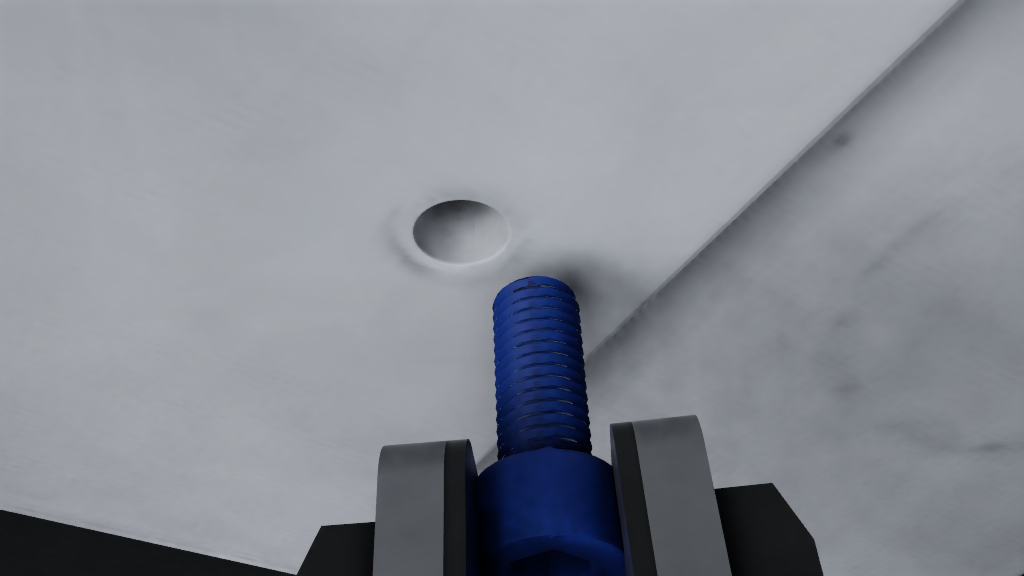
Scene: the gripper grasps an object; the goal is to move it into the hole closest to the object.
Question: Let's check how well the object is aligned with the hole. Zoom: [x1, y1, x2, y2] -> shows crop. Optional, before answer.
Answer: [320, 56, 840, 576]
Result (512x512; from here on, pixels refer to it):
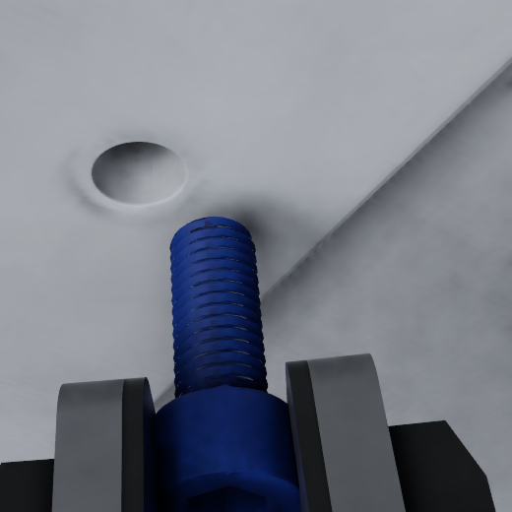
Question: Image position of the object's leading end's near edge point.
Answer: (212, 216)
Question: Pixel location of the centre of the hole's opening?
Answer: (139, 175)
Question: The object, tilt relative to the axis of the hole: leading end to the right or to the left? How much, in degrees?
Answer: 0.7 deg left
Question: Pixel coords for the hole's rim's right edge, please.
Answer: (186, 174)
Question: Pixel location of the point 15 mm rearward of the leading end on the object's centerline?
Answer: (220, 375)
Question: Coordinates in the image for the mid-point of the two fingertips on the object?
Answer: (228, 500)
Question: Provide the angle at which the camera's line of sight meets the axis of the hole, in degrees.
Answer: 47.9
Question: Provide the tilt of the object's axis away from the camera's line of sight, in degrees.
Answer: 50.6
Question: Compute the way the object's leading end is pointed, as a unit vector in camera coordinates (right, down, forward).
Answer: [-0.03, -0.76, 0.65]
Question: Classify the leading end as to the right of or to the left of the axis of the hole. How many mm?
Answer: 6.9 mm right
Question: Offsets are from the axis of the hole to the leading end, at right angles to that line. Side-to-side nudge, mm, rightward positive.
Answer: -6.9 mm
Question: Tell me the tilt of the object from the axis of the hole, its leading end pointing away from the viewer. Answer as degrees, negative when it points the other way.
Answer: +0.8
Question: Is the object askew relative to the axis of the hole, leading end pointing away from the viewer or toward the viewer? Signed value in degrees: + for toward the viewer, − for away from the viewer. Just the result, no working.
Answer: -0.8
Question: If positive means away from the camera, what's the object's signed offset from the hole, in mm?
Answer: +4.2 mm
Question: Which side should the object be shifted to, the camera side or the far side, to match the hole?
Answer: The camera side, 4.2 mm.
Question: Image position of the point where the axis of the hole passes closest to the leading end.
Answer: (139, 218)
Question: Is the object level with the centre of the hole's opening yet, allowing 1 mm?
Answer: No
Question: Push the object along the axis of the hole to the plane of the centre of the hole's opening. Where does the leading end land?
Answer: (210, 202)
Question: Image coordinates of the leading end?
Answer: (212, 244)
